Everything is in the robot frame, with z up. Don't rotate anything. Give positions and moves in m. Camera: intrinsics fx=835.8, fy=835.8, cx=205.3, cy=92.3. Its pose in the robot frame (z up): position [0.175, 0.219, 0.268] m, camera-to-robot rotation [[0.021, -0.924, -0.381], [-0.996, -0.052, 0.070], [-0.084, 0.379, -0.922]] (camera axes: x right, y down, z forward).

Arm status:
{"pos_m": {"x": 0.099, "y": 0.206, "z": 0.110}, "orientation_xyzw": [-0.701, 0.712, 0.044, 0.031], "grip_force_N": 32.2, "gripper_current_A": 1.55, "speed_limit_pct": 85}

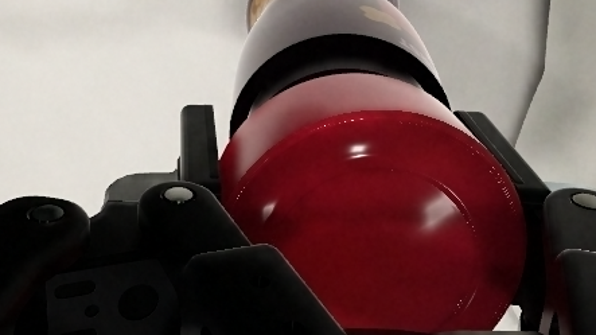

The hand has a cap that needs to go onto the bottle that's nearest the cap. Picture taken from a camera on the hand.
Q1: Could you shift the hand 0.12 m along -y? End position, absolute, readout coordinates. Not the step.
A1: {"x": 0.099, "y": 0.086, "z": 0.110}

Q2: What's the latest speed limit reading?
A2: 85%

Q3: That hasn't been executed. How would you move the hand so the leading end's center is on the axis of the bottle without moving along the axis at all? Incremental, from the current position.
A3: {"x": -0.003, "y": -0.001, "z": 0.000}
